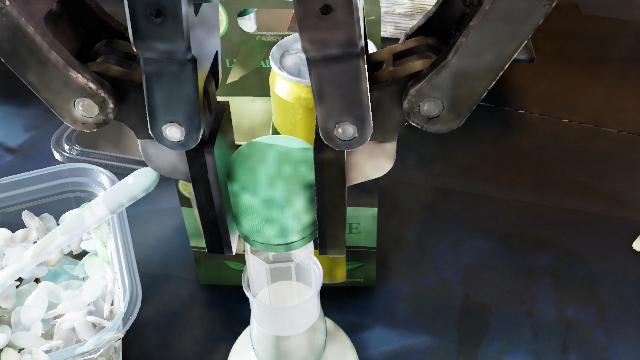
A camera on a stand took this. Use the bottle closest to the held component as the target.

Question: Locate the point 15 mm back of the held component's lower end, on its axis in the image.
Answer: x=275, y=180
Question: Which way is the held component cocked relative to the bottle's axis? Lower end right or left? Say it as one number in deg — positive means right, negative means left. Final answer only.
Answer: 1
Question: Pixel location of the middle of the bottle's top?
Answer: x=279, y=241
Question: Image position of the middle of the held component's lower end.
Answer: x=280, y=218
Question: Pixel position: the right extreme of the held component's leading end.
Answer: x=324, y=213
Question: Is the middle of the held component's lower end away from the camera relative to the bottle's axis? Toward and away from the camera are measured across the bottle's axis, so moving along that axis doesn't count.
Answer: Yes
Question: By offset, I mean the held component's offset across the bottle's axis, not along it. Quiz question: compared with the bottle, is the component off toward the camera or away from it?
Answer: Away from it
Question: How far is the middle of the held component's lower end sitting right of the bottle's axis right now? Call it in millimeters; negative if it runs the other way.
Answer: 1
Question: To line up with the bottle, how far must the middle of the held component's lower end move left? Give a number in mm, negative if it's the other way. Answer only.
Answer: 1
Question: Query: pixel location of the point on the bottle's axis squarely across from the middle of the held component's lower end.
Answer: x=277, y=226
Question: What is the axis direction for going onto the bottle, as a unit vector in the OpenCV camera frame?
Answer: [0.03, 0.76, 0.65]
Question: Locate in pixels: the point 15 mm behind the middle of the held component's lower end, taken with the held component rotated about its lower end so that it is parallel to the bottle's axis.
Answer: x=276, y=178
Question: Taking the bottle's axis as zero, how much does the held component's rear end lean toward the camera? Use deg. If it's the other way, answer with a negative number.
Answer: 3
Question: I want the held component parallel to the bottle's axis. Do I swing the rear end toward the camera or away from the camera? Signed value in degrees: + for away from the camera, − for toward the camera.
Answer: 3
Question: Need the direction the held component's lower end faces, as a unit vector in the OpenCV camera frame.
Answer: [0.04, 0.72, 0.69]
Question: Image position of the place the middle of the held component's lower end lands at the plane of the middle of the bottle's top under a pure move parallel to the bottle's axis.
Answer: x=282, y=234
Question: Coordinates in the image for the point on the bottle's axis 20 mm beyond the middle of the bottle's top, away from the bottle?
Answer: x=273, y=188
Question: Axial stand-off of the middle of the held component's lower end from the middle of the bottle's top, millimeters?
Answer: 6 mm
